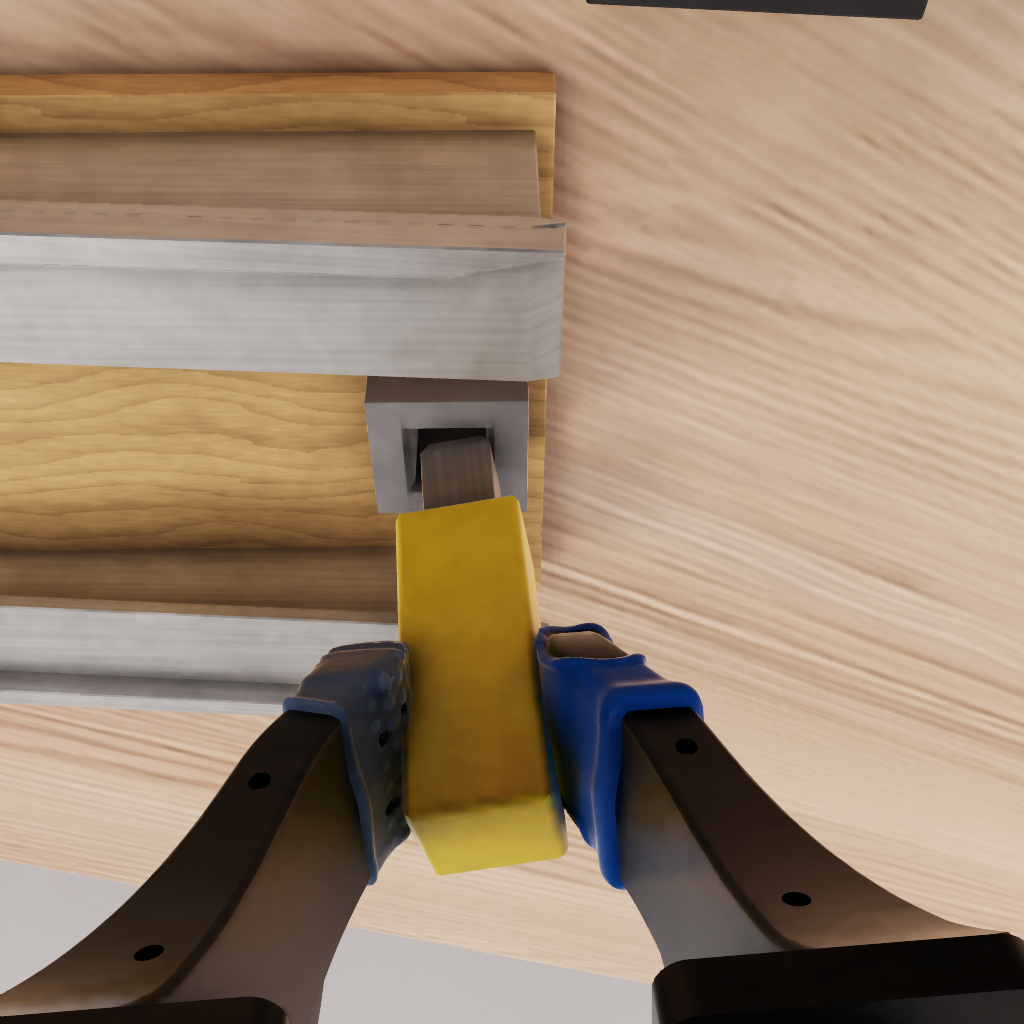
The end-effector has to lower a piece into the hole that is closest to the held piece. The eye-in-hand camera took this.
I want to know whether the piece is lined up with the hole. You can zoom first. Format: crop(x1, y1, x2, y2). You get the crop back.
crop(290, 330, 600, 640)
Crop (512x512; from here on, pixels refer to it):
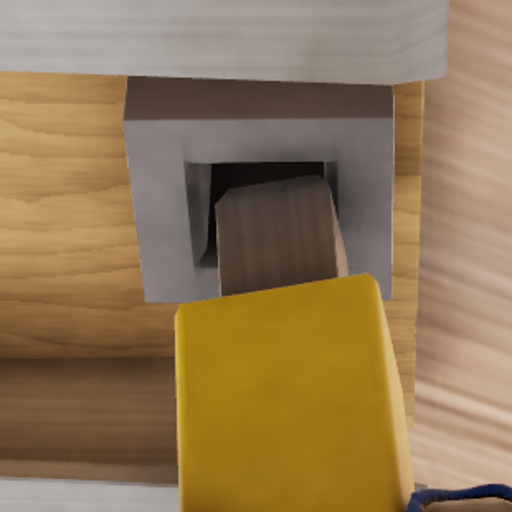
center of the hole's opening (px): (263, 215)
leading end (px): (280, 211)
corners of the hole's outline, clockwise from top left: (189, 166), (332, 164), (334, 263), (198, 264)
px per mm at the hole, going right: 9.3
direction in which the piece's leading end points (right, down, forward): [-0.09, -0.75, 0.66]
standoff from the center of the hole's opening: 1 mm
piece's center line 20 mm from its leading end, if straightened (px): (277, 353)
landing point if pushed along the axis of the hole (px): (280, 202)

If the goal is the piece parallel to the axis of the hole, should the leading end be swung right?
yes

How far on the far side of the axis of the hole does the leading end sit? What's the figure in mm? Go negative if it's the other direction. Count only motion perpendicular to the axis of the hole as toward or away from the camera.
-2

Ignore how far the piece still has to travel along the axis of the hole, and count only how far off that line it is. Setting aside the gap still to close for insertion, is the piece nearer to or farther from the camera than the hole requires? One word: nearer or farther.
nearer

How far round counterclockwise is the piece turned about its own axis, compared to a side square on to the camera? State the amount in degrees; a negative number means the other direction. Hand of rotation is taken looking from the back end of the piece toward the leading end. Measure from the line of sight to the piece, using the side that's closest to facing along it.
8

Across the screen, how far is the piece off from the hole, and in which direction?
2 mm to the right

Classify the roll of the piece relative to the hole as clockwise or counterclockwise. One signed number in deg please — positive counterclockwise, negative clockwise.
9

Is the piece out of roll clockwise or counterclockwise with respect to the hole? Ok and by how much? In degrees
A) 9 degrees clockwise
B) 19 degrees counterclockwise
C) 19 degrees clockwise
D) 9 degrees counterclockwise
D

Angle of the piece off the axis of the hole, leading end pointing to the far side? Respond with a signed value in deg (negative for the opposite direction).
-1

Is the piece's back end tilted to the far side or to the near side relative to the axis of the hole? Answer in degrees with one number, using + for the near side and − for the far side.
-1
